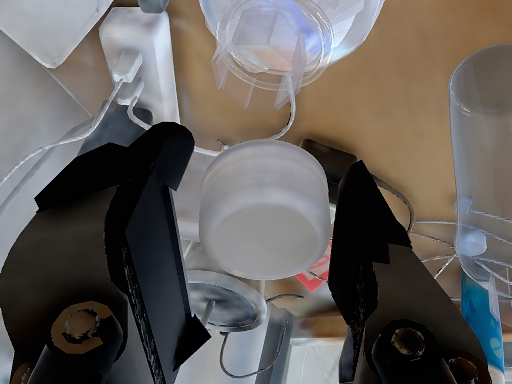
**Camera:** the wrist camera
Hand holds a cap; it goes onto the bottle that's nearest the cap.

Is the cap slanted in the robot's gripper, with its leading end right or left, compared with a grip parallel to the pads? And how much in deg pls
0 degrees

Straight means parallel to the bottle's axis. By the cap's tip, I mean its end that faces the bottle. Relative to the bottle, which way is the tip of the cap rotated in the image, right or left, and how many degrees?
Left, 9 degrees

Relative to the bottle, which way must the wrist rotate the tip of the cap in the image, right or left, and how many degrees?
Right, 9 degrees

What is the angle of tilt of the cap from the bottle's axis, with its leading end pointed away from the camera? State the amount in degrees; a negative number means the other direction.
10

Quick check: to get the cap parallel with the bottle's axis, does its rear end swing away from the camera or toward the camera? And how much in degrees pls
away, 10 degrees

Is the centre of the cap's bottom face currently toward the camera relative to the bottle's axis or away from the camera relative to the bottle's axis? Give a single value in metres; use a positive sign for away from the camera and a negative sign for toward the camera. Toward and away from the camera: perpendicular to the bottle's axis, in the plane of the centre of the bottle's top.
0.0059

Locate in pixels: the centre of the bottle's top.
(255, 77)

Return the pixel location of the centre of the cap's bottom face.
(264, 187)

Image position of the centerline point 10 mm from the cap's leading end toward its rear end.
(264, 217)

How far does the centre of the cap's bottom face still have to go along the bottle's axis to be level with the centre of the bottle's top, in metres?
0.0306 m

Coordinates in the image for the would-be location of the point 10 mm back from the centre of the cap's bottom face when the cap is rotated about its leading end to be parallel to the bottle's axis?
(256, 221)
